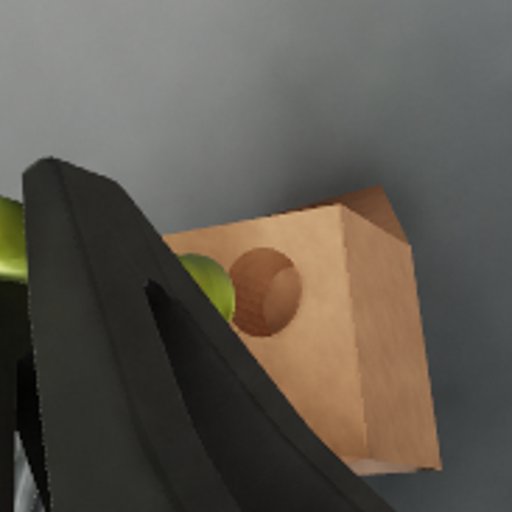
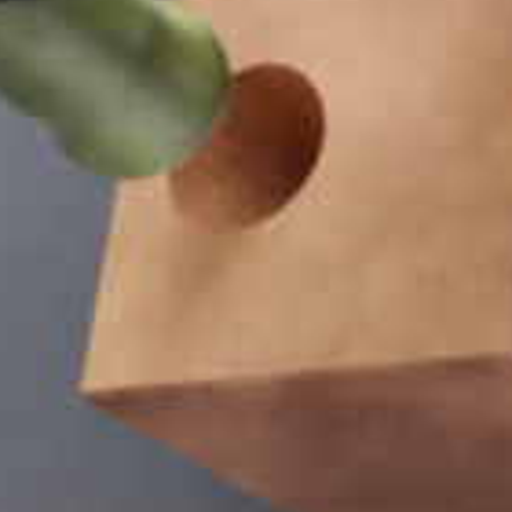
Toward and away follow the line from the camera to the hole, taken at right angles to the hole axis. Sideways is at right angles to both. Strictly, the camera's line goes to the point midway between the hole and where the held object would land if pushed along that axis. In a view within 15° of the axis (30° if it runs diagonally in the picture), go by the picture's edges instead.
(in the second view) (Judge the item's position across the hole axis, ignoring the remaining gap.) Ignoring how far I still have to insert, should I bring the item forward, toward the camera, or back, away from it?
I should bring it back.
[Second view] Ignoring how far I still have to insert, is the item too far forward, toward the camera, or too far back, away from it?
It's too far forward.
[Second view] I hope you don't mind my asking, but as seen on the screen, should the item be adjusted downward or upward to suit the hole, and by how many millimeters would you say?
Upward, 0.9 mm
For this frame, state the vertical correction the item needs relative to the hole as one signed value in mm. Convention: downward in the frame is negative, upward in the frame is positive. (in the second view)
+0.9 mm
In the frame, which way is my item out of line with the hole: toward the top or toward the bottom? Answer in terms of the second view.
bottom
